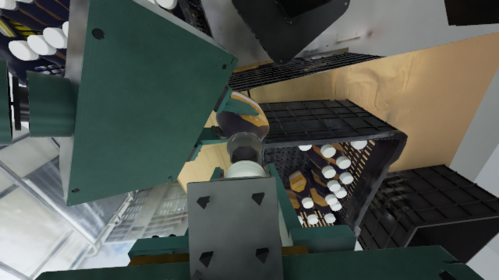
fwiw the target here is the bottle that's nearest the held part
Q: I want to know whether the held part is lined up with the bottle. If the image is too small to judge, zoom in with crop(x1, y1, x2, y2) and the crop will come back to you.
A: crop(190, 110, 290, 210)
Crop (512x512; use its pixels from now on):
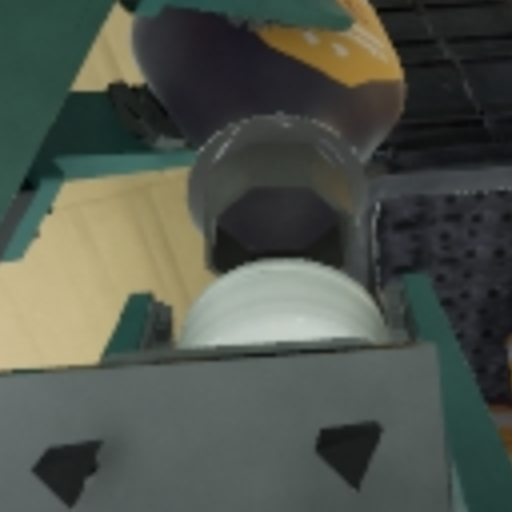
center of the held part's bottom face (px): (283, 348)
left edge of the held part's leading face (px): (178, 352)
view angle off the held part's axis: 34°
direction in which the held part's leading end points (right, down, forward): [-0.03, -0.36, 0.93]
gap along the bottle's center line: 24 mm
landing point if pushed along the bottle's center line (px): (281, 265)

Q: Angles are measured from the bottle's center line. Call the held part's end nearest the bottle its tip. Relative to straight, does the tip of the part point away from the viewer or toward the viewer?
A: away

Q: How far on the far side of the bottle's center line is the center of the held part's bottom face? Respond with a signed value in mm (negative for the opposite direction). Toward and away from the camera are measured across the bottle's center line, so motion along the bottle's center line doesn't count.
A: 5

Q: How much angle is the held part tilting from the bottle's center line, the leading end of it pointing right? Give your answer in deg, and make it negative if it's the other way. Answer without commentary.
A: 0
